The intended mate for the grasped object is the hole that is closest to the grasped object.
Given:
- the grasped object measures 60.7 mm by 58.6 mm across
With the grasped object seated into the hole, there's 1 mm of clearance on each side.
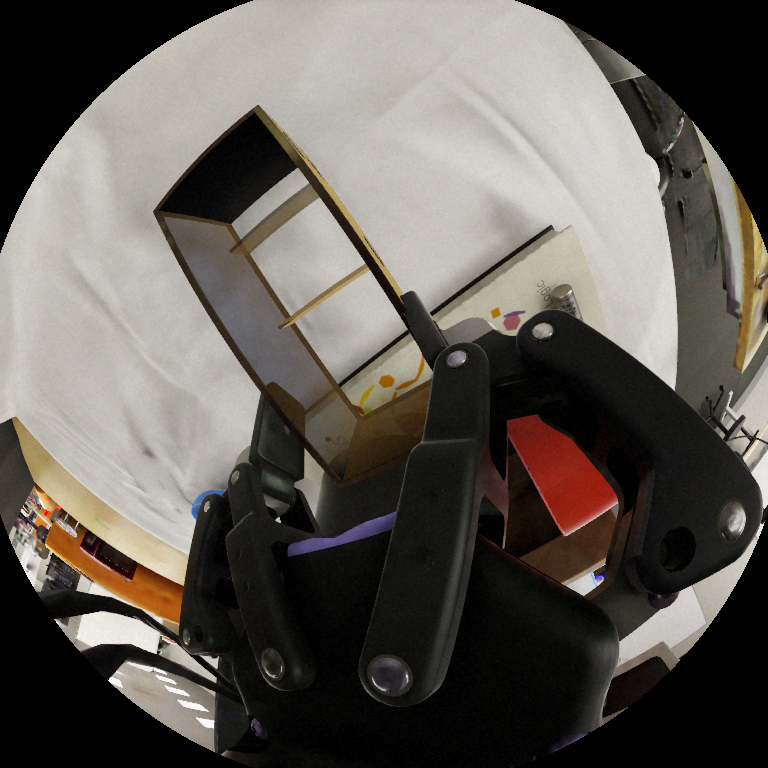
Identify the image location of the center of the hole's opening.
(520, 519)
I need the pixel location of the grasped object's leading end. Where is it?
(403, 424)
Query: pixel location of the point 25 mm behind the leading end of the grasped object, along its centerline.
(374, 382)
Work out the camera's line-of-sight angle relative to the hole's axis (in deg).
23
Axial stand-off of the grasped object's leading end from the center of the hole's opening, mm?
146.7 mm
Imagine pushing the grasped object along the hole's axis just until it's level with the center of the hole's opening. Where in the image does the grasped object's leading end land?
(507, 516)
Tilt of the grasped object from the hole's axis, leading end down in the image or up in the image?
Down
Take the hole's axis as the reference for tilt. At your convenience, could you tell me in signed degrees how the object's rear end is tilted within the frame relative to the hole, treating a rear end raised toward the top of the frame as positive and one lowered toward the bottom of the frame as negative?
+15°
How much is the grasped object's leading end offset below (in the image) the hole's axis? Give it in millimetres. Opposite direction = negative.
-7.0
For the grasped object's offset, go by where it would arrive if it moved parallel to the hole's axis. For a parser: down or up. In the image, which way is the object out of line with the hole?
up
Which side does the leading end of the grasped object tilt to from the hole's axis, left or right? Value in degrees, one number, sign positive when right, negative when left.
-6
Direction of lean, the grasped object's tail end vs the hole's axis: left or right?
Right
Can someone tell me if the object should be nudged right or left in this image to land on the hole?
It should be nudged right.
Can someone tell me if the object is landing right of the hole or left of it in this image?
It's landing left of it.
